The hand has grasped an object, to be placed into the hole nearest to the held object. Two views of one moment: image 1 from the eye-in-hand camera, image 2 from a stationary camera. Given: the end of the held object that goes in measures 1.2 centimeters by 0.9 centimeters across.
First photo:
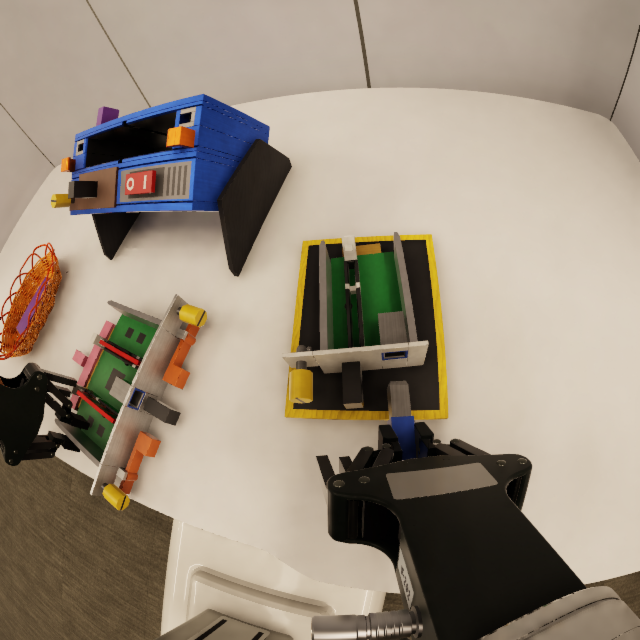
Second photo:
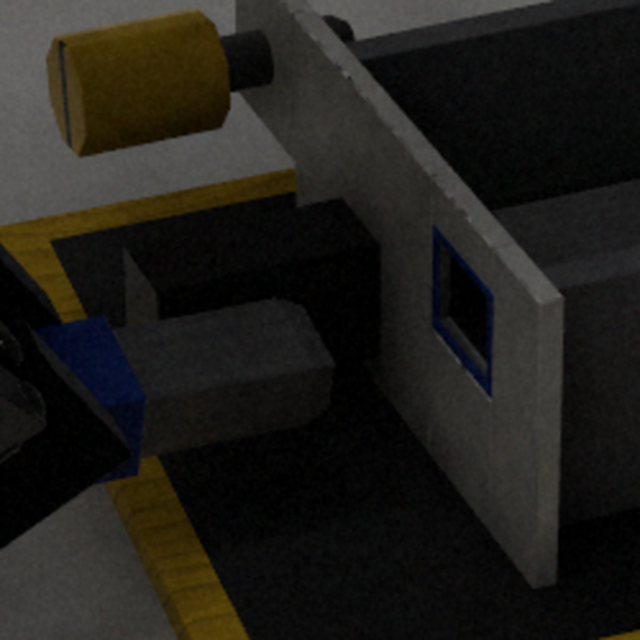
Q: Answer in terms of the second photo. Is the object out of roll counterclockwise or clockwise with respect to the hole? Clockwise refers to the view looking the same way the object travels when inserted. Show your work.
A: Across its leading end, its midline runs from x=297, y=323 to x=334, y=389
Matched to the hole, that would run from x=297, y=331 to x=334, y=380
So it's rolled about 12° clockwise
Answer: Clockwise

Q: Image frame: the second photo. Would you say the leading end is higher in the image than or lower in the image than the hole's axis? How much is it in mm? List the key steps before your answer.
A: Leading end at x=315, y=356, hole at x=460, y=310
Gap along the axis ≈ 17.5 mm
Pushed straight in, it lands at x=460, y=323
Its miss has a component of 12.6 px down in the image
Scale that way ≈ 8.89 px/mm
Offset = 12.6 / 8.89 = 1.4 mm
Answer: Lower, 1.4 mm

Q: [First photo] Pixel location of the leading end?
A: x=397, y=382

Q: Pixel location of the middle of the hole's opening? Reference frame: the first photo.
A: x=394, y=355

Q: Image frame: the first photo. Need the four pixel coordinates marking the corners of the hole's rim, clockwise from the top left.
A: x=384, y=353, x=405, y=351, x=404, y=357, x=384, y=359

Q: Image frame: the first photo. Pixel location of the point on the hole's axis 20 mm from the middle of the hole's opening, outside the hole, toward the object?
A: x=397, y=385

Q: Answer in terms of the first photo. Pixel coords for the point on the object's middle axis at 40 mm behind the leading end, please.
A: x=402, y=446

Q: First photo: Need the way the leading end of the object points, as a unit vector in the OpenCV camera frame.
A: [-0.01, -0.87, 0.49]

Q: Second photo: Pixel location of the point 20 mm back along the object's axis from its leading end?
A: x=147, y=389

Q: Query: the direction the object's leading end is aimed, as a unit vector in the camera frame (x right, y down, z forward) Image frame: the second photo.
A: [0.93, -0.18, 0.31]

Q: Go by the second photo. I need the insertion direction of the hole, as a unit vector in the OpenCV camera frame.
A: [0.94, -0.21, 0.28]

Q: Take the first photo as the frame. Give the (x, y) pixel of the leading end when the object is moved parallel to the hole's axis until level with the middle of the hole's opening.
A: x=394, y=356
